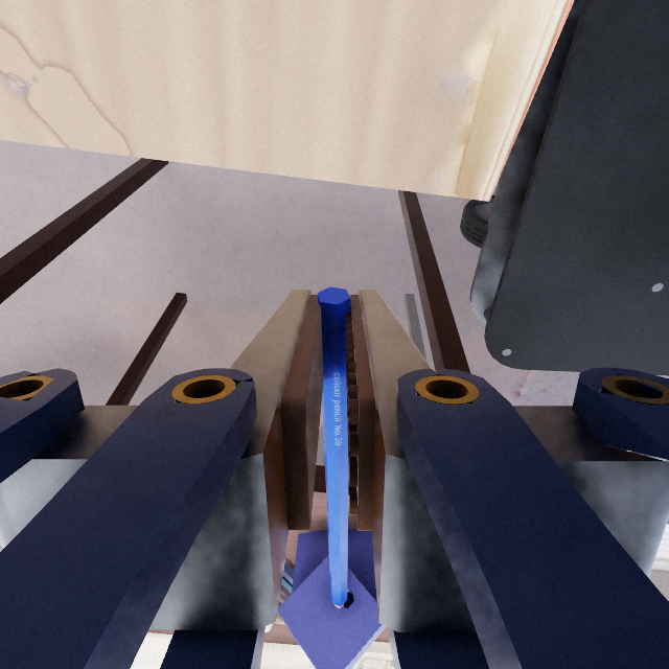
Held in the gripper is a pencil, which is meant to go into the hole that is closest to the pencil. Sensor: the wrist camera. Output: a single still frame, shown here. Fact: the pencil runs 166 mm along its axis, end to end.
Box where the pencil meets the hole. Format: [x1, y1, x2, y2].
[270, 559, 380, 669]
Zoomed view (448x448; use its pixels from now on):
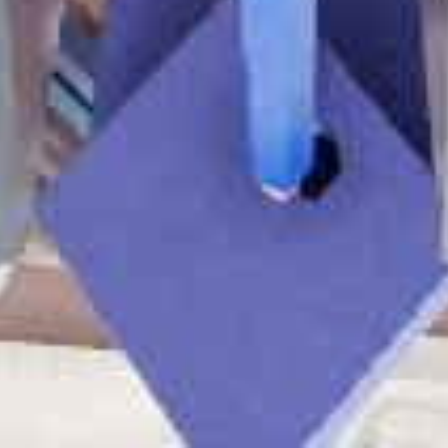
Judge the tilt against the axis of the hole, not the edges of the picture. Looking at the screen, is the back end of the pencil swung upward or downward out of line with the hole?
upward
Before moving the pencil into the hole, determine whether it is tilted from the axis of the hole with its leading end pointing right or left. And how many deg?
left, 8°
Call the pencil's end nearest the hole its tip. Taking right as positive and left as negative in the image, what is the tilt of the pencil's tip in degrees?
-8°
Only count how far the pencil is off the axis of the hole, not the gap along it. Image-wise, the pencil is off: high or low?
Low
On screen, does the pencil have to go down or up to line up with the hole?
Up
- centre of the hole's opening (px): (305, 156)
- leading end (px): (280, 199)
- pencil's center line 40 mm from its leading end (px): (277, 33)
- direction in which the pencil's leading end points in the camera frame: [0.01, 0.80, 0.60]
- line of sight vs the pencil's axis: 20°
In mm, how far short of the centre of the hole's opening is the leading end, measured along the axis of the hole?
Can't tell exactly from nearly end-on: about 0 to 6 mm. A side view would help.
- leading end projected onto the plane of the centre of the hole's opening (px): (282, 200)
